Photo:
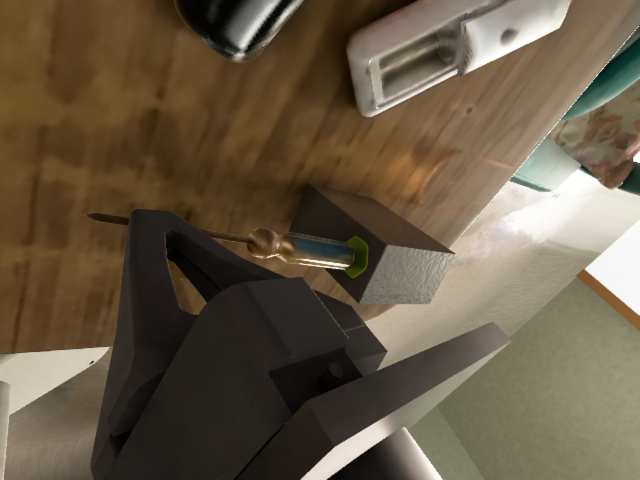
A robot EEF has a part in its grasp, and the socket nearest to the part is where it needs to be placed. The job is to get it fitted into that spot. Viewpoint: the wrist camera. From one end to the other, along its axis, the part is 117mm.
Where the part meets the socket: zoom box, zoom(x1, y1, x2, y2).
zoom(250, 210, 380, 340)
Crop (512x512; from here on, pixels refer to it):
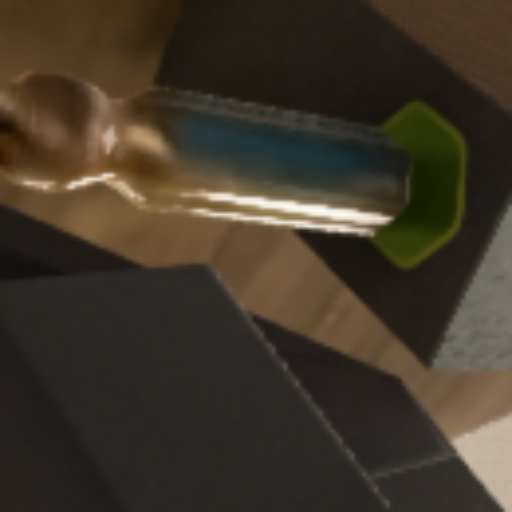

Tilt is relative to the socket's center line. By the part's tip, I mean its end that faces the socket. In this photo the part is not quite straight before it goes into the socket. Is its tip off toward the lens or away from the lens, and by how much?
Away from the lens, 2°

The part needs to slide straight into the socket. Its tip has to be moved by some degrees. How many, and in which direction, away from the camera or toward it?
2 degrees, toward the camera.

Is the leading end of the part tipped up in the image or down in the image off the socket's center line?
Down

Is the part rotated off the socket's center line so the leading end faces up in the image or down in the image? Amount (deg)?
Down, 2 degrees
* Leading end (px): (388, 183)
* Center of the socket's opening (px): (410, 184)
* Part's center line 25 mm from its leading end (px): (237, 160)
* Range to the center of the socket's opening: 19.9 cm
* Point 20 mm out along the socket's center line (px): (288, 172)
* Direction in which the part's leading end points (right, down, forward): [0.75, 0.14, 0.64]
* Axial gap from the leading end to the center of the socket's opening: 2.2 mm
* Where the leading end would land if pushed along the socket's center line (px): (401, 185)
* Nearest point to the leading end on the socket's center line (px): (397, 183)
